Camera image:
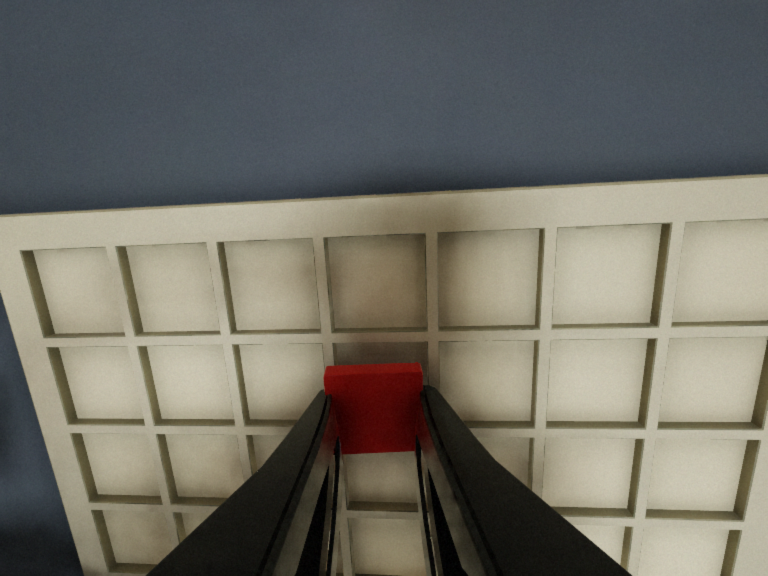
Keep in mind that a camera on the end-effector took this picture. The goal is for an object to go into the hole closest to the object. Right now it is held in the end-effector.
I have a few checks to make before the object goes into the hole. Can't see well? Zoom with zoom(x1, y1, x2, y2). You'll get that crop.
zoom(290, 270, 500, 480)
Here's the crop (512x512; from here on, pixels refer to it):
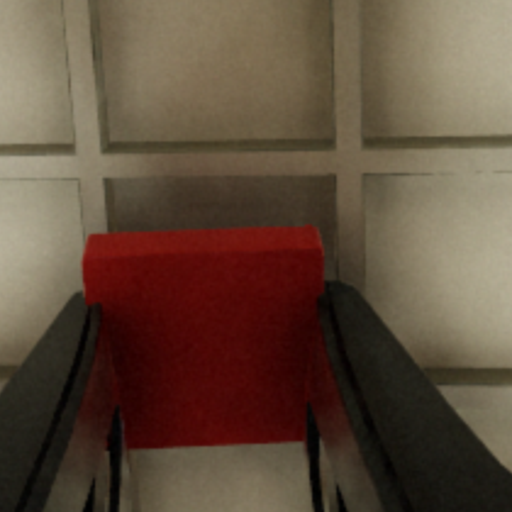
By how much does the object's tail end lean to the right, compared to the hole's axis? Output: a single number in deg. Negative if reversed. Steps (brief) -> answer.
Leading end at [205, 325]
10 mm back along its center line: [207, 386]
If it were straight, that would be at [195, 378]
The difference has a component of 13.6 px to the right
At about 9.84 px/mm, that's 13.6 / 9.84 = 1.4 mm
Its tail end leans asin(1.4 / 10) = 8° that way, so its leading end points to the left
Final answer: 8
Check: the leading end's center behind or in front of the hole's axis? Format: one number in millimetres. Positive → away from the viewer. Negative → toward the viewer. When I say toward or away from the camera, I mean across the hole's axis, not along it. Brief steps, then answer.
Leading end at [205, 325], hole at [224, 283]
Gap along the axis ≈ 5.2 mm
Pushed straight in, it lands at [210, 302]
Its miss has a component of 21.3 px away from the viewer
Scale that way ≈ 7.66 px/mm
Offset = 21.3 / 7.66 = 2.8 mm
Final answer: 2.8
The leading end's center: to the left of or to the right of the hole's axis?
Left
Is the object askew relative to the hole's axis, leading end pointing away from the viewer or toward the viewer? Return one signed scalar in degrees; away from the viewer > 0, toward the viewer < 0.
-4
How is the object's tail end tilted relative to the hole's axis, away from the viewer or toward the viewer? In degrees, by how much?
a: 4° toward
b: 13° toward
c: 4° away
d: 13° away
c
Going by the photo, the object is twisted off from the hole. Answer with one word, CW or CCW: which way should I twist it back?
CCW
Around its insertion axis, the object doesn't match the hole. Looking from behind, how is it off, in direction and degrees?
Clockwise by 2°
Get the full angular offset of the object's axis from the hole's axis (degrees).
9°
